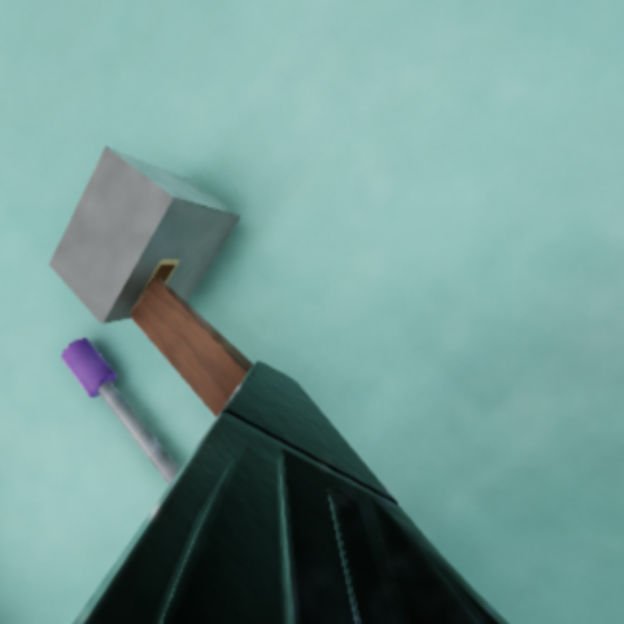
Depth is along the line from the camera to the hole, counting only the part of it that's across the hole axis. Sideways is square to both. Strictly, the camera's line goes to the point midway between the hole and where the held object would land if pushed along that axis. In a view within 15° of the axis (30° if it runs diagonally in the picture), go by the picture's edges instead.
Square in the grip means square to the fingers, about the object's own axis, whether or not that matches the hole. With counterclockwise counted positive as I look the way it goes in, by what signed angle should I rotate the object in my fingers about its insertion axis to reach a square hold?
10°

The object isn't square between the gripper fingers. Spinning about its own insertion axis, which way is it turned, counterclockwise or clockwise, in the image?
clockwise

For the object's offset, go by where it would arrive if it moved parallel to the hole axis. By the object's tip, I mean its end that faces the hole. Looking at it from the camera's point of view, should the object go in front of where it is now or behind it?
behind

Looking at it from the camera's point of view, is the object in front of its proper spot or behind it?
front

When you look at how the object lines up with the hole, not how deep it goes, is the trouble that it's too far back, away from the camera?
No

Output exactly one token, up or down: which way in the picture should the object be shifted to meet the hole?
up

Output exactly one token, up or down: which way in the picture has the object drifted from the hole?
down

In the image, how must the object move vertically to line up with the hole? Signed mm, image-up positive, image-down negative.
+4.7 mm
